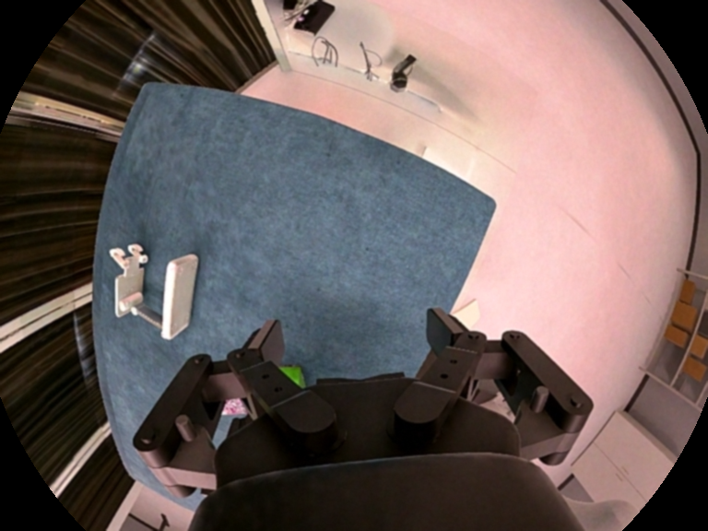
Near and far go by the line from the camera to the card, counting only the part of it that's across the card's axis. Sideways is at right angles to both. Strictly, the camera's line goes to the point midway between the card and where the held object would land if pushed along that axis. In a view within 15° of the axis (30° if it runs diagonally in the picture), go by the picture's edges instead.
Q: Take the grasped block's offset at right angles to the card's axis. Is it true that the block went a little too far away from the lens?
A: No
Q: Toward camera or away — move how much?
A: 19.1 mm away from the camera.
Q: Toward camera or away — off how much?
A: 19.1 mm toward the camera.
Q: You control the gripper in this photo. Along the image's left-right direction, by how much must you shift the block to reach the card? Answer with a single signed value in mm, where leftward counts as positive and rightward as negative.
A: -7.4 mm
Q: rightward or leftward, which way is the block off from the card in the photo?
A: leftward
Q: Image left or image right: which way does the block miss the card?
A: Image left
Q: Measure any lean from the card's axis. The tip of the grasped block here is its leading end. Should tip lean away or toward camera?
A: away
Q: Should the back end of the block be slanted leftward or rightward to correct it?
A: It should be slanted leftward.
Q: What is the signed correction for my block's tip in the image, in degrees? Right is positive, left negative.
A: 6°
